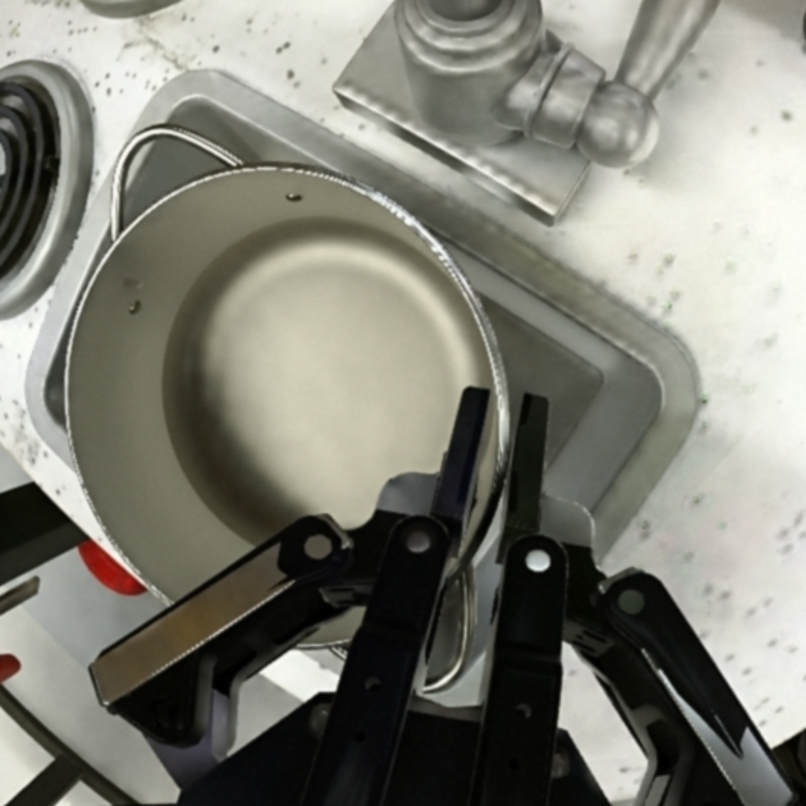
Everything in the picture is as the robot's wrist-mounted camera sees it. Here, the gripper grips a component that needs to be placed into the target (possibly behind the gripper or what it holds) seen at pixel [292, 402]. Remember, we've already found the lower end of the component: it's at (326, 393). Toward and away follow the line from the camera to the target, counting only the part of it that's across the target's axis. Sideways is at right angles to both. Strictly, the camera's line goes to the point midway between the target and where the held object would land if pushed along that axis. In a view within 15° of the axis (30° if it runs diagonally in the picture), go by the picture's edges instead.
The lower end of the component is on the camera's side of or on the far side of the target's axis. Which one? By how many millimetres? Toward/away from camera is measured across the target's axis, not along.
camera's side, 16.0 mm
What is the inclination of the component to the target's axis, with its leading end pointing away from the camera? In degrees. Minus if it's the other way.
0
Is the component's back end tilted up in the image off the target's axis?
yes
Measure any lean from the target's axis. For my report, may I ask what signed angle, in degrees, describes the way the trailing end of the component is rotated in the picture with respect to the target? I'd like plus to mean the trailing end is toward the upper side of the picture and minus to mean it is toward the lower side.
+2°
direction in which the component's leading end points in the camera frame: [0.12, -0.01, 0.99]
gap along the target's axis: 5.3 mm
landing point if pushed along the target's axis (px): (331, 391)
